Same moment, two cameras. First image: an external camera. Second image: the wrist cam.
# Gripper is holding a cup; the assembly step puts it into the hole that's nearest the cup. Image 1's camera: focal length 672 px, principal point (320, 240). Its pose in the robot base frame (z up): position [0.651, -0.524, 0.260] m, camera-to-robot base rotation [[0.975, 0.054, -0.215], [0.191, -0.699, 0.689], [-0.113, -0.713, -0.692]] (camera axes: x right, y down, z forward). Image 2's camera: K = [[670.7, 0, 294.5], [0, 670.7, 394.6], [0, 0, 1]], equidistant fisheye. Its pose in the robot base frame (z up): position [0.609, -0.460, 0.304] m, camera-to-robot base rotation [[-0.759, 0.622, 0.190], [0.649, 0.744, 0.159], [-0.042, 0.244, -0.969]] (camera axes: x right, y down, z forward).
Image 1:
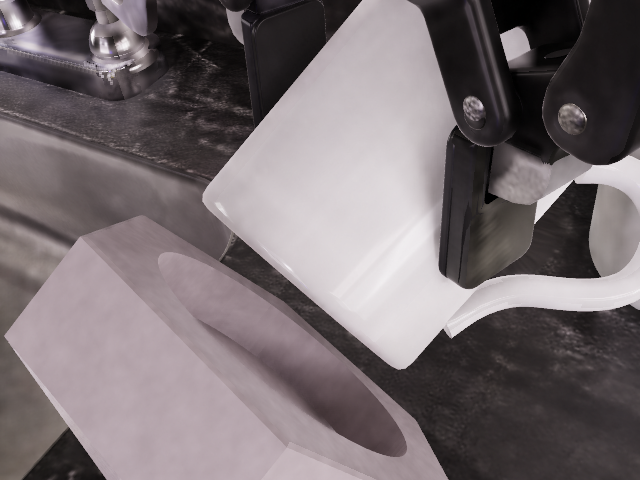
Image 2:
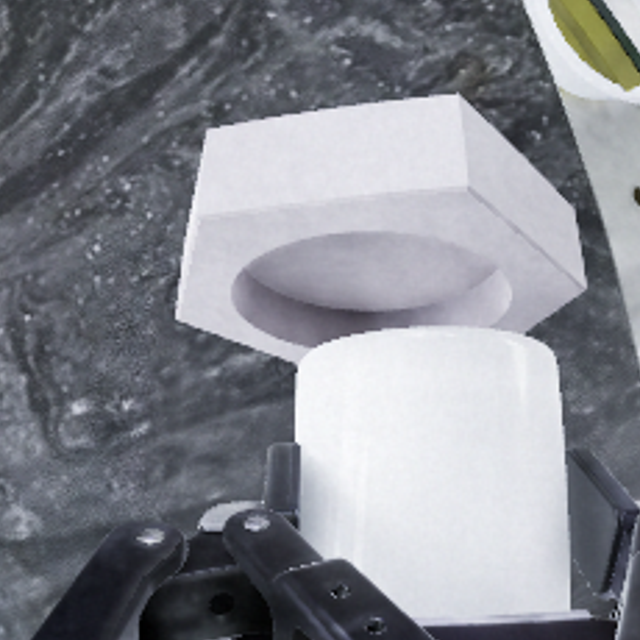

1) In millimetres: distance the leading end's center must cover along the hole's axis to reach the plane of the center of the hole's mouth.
10.7 mm
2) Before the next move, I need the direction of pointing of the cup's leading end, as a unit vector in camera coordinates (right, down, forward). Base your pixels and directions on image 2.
[0.01, -0.98, 0.19]
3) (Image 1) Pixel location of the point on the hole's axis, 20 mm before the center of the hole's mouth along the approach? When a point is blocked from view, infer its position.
(340, 278)
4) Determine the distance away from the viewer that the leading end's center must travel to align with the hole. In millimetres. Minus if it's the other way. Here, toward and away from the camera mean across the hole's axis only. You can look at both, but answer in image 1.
-17.1
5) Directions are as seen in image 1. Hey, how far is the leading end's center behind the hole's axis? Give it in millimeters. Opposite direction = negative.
17.1
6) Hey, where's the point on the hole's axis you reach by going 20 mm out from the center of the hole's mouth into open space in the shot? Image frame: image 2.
(370, 380)
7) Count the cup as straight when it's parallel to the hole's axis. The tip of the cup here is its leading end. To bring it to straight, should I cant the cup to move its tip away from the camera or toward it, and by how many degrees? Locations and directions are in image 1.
Tip away from the camera, 6°
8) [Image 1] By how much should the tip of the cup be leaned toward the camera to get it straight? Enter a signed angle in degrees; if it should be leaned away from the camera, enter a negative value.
-6°
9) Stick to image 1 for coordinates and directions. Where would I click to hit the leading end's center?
(299, 286)
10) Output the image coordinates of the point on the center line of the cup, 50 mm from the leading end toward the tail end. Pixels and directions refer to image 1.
(426, 137)
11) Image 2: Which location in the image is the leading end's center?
(426, 360)
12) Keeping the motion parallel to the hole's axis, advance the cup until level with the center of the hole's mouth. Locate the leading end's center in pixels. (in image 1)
(272, 319)
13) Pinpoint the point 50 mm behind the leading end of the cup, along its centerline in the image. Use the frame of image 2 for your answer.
(430, 558)
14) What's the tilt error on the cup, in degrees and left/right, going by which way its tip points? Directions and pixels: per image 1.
2° left
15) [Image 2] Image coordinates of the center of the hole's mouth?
(371, 304)
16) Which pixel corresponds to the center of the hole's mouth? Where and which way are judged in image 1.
(285, 347)
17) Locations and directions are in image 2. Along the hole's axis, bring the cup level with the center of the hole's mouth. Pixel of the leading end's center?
(425, 322)
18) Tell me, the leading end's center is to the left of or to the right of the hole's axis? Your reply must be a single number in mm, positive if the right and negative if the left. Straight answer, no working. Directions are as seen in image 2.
13.9
